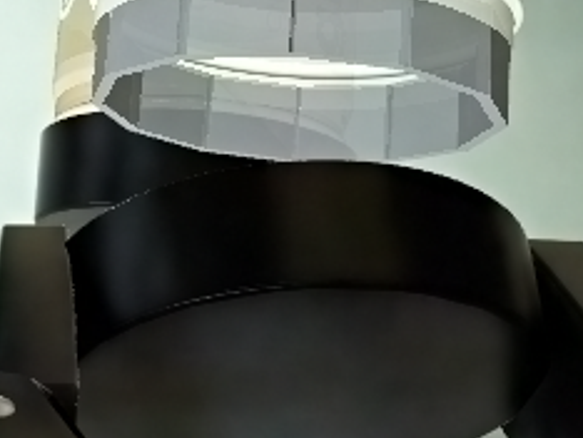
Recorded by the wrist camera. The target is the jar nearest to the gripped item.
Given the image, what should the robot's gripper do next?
Swing the gripped item's tail end 10° left and 18° farther from the camera, pivoting on its leading end. Then push it straight on.
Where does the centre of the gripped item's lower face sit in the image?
(281, 282)
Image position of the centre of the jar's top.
(292, 114)
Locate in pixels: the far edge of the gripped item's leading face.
(286, 379)
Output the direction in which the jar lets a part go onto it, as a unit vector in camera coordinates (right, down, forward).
[0.12, -0.96, 0.26]
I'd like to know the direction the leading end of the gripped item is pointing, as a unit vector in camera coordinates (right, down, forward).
[0.01, -0.82, 0.57]
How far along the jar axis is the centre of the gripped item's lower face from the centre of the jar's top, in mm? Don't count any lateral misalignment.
18.6 mm
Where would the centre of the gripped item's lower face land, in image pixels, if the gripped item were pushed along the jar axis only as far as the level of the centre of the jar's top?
(292, 115)
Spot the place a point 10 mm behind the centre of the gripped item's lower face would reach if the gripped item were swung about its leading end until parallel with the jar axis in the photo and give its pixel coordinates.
(275, 376)
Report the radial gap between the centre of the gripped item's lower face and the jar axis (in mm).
0.5 mm
